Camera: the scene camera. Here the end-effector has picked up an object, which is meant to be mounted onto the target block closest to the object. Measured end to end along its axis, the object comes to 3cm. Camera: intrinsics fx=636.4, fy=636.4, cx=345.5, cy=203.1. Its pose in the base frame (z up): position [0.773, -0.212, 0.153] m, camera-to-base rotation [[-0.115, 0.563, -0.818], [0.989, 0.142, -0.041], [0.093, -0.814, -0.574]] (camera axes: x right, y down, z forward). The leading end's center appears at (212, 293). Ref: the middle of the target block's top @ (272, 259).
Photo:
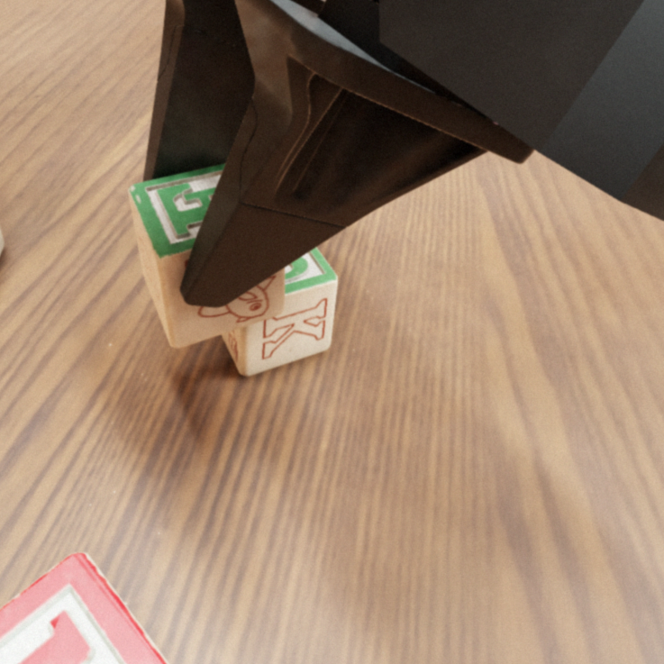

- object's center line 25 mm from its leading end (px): (205, 219)
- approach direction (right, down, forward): [-0.09, 0.81, 0.57]
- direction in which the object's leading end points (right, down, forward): [-0.05, 0.80, 0.60]
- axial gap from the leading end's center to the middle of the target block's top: 2 mm
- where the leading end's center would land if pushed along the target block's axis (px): (213, 299)
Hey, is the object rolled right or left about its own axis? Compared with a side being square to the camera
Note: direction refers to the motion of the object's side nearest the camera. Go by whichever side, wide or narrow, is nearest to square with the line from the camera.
right
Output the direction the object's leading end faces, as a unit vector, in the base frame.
[-0.03, 0.04, -1.00]
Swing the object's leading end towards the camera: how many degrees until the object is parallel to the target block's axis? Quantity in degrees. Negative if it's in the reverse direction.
1
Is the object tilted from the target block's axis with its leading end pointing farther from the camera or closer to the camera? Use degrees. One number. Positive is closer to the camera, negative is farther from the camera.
-1
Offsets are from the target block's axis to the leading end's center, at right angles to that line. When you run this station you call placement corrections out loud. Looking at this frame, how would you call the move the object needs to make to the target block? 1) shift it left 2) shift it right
2
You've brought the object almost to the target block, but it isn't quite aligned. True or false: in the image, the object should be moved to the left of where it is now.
False
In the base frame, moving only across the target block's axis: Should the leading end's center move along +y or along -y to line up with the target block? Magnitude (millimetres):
+y, 12 mm
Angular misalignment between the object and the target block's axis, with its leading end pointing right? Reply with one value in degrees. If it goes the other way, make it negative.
2
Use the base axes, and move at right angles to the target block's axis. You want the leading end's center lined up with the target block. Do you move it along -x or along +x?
-x
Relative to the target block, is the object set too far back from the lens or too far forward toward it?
Too far forward toward the lens, 16 mm.
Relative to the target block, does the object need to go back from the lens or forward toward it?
Back from the lens, 16 mm.
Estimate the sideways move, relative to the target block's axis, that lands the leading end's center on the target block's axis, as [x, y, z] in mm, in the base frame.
[-19.8, 12.0, 0.0]
